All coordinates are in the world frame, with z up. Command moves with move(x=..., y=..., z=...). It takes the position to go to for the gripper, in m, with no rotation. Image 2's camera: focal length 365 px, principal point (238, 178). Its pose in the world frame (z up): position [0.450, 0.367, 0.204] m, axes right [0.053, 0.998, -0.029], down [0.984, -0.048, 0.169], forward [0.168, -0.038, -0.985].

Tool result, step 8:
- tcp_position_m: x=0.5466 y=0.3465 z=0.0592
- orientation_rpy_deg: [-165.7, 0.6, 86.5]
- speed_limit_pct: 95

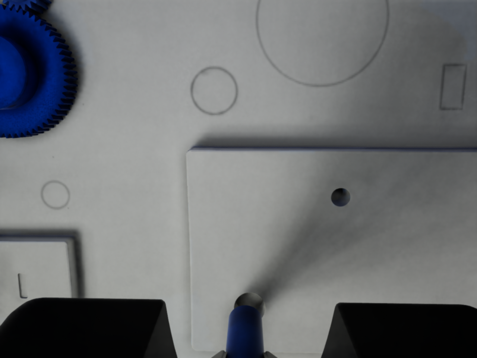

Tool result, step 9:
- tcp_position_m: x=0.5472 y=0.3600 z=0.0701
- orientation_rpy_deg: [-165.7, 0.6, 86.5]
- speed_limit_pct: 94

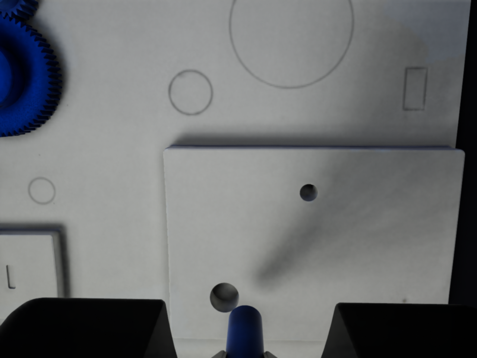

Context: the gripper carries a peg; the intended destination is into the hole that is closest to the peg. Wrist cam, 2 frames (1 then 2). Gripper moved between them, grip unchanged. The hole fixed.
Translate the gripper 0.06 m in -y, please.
move(x=0.5472, y=0.3000, z=0.0701)
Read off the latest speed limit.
94%
